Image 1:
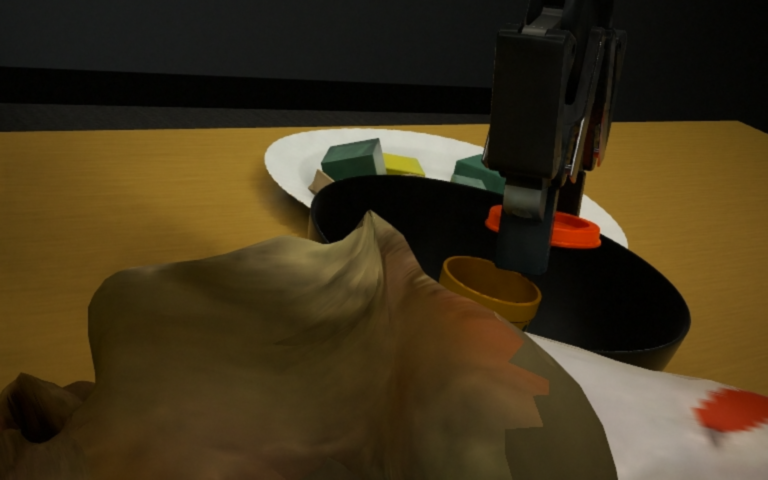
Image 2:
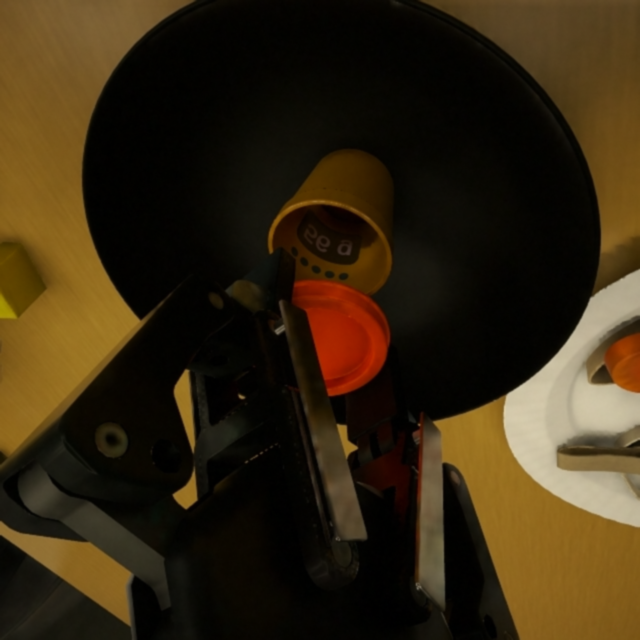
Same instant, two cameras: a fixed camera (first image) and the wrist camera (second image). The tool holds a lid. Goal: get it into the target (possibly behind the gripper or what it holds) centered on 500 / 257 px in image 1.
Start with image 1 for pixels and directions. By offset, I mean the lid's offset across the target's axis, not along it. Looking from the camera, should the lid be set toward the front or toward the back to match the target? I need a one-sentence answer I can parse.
It should be set toward the front.
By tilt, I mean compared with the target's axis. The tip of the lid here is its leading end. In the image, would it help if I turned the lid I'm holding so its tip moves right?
No
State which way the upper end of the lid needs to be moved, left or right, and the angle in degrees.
Right, 6.2 degrees
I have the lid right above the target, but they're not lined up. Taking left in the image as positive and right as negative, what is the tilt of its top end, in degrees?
6.2°
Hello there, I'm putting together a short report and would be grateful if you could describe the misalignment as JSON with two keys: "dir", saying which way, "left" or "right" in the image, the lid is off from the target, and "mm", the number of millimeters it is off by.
{"dir": "right", "mm": 14.5}
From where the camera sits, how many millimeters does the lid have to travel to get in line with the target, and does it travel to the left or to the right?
14.5 mm, to the left
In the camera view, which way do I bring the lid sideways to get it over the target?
To the left
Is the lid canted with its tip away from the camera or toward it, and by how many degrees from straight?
Tip toward the camera, 9.2°
